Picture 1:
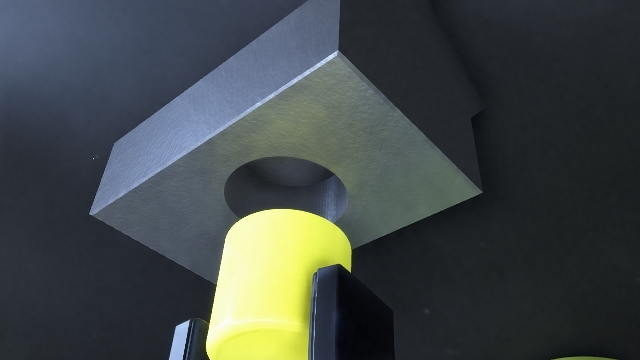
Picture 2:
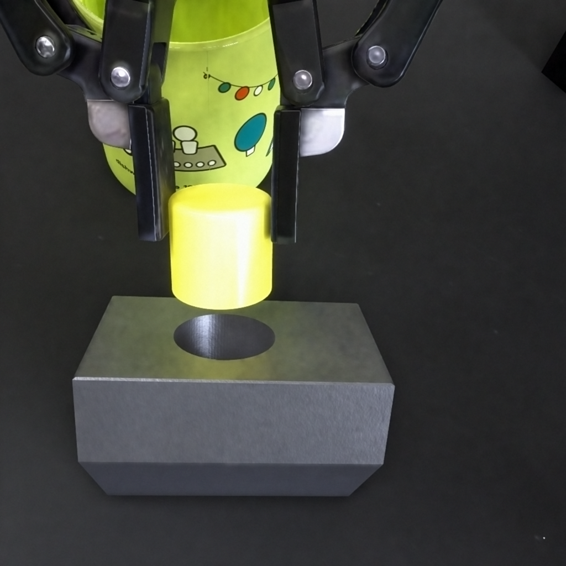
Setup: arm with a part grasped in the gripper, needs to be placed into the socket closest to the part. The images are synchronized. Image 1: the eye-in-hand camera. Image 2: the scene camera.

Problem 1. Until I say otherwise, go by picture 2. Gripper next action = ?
Swing the part's back end 2° to the right and 3° further from the camera, pivoting on its leading end. Move the part 1.3 mm to the right and 1.3 mm nearer to the camera. Then push it straight in.
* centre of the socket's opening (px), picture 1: [286, 198]
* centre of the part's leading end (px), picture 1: [288, 250]
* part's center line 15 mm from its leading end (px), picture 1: [282, 303]
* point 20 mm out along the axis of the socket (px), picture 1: [279, 263]
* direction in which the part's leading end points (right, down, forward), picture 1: [0.05, -0.72, 0.69]
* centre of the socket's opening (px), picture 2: [224, 335]
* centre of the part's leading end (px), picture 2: [222, 287]
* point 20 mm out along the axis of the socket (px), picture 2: [226, 276]
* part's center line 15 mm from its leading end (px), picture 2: [221, 242]
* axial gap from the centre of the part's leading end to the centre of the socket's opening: 16.1 mm
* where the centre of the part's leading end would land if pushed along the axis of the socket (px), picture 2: [220, 333]
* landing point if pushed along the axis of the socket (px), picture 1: [292, 198]
